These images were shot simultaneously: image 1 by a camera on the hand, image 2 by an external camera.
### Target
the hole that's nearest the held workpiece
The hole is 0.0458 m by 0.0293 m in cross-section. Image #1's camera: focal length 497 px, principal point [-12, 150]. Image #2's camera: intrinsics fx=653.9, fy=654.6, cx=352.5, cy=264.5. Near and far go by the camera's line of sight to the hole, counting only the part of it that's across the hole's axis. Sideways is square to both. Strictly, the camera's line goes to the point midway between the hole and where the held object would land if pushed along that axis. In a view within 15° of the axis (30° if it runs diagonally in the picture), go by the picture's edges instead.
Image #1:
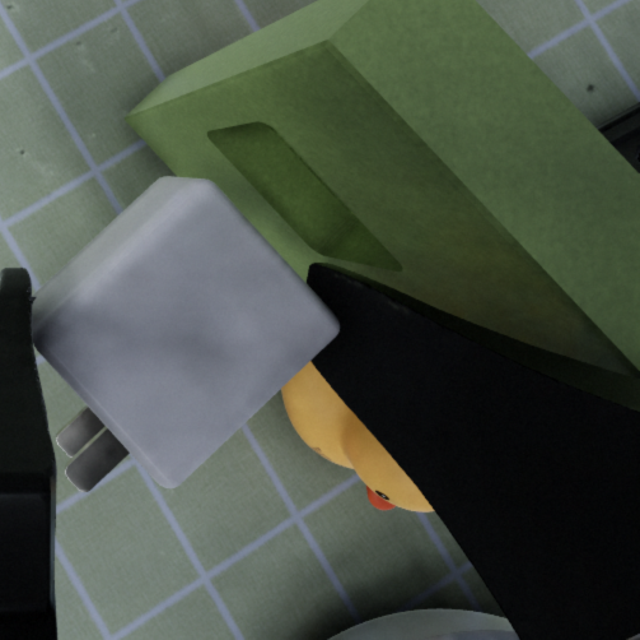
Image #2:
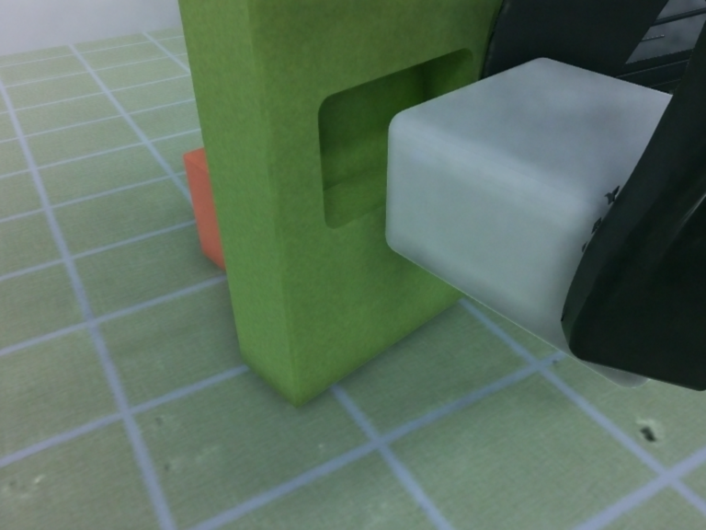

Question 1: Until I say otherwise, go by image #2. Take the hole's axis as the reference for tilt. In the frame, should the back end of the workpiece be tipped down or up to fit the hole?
up
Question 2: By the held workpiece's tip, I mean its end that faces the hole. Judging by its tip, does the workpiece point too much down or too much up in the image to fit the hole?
up
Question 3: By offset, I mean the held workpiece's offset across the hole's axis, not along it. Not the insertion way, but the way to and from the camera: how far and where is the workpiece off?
3.4 mm too close to the camera
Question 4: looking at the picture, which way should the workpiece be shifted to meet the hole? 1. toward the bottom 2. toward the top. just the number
1
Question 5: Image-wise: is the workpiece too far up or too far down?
Too far up
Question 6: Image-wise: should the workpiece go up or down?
Down
